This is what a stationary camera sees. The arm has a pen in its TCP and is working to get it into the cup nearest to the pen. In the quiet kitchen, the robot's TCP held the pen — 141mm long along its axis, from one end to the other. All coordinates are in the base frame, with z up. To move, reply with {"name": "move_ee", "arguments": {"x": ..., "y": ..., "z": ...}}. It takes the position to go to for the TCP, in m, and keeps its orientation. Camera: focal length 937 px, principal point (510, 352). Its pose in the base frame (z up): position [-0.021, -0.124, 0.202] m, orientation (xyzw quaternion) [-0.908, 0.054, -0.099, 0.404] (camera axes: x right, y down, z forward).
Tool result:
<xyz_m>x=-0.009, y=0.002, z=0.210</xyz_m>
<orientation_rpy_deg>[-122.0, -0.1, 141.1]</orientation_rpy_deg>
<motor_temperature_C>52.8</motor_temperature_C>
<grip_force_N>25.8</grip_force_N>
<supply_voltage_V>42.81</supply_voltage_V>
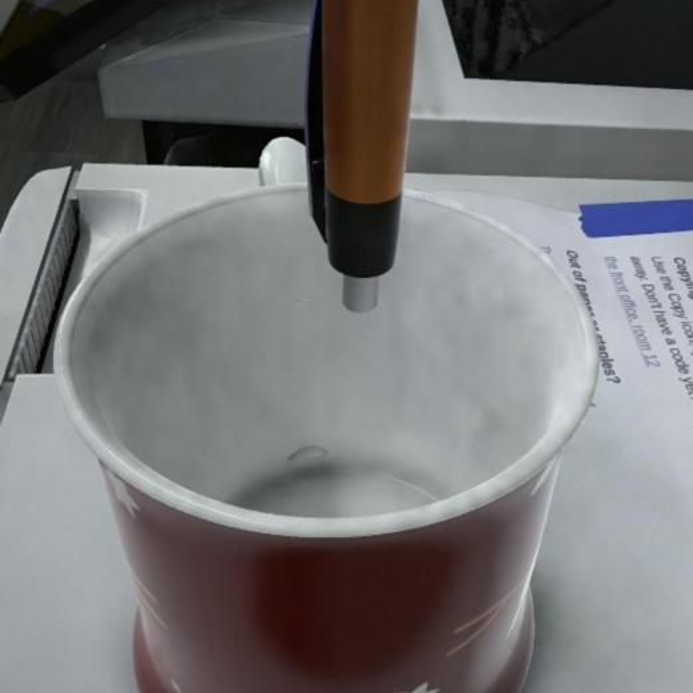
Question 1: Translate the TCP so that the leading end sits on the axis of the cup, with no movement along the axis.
{"name": "move_ee", "arguments": {"x": -0.013, "y": 0.006, "z": 0.210}}
